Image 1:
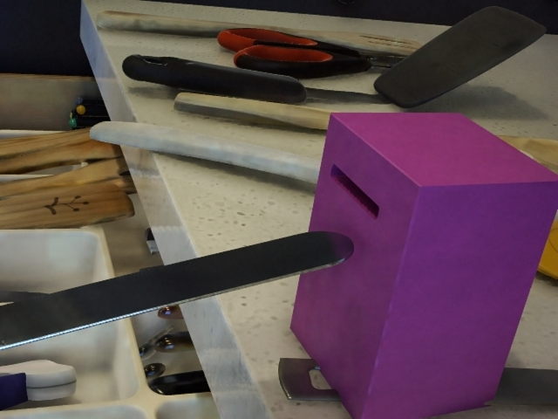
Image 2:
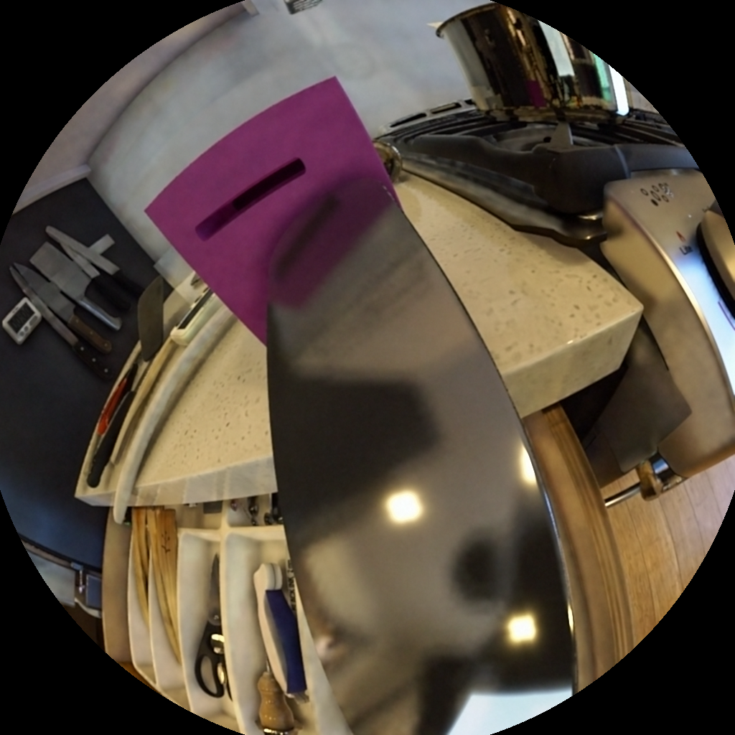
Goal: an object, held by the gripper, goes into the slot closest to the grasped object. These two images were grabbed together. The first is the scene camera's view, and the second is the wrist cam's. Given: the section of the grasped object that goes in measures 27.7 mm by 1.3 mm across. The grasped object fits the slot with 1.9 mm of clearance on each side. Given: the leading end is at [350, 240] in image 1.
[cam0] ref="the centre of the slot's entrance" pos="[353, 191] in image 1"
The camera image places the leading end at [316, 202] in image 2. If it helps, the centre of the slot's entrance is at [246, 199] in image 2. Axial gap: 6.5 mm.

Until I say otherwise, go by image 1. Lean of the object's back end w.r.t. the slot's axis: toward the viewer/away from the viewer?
away
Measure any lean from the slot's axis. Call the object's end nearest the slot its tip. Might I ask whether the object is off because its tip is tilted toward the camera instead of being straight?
Yes
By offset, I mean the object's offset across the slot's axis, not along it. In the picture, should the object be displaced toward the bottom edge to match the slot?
No
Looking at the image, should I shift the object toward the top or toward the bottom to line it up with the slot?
Shift it toward the top of the image.
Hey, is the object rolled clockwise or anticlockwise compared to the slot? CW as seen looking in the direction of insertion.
anticlockwise
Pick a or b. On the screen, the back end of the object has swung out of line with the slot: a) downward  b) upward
a
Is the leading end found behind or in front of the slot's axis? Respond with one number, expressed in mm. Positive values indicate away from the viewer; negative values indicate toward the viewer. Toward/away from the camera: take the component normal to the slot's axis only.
-8
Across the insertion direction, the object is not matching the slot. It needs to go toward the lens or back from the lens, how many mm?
Back from the lens, 8 mm.
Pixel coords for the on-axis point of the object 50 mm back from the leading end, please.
[186, 280]
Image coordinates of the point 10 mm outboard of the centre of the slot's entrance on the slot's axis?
[324, 192]
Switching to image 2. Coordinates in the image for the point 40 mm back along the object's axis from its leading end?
[345, 354]
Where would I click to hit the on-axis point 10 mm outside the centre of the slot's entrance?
[236, 206]
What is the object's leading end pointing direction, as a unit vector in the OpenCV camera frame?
[-0.21, -0.85, 0.48]
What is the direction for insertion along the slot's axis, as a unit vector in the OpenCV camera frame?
[-0.20, -0.70, 0.69]
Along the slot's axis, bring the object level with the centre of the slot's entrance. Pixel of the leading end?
[315, 198]
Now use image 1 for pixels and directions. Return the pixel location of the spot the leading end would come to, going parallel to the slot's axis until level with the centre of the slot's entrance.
[369, 239]
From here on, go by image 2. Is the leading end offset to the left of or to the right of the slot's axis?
right
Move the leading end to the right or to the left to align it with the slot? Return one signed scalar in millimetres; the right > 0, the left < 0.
-17
